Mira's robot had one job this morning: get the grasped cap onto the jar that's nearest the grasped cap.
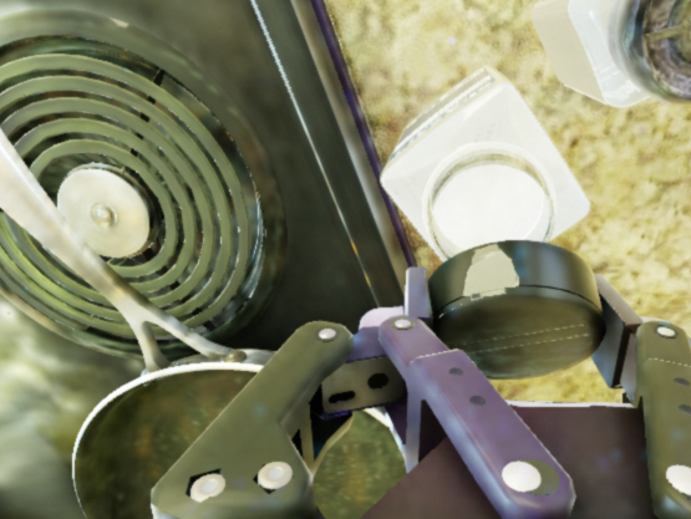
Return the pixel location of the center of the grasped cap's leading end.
(508, 292)

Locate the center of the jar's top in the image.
(491, 223)

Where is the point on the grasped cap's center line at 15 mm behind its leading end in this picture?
(512, 332)

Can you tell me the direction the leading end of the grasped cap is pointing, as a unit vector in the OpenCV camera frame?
[0.02, -0.80, 0.61]

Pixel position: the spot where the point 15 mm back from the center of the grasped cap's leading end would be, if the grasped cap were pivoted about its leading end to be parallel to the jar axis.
(513, 316)

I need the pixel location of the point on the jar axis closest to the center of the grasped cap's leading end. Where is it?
(498, 262)

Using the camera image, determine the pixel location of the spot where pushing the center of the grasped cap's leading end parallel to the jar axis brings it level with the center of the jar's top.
(499, 249)

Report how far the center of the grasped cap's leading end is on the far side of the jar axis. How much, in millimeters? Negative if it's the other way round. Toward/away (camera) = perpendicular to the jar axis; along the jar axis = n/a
+11

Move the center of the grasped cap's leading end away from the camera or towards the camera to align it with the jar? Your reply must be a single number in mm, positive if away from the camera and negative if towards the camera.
-11

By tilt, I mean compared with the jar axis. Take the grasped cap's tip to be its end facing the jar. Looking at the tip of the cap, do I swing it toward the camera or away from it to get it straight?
Away

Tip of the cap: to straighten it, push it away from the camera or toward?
Away
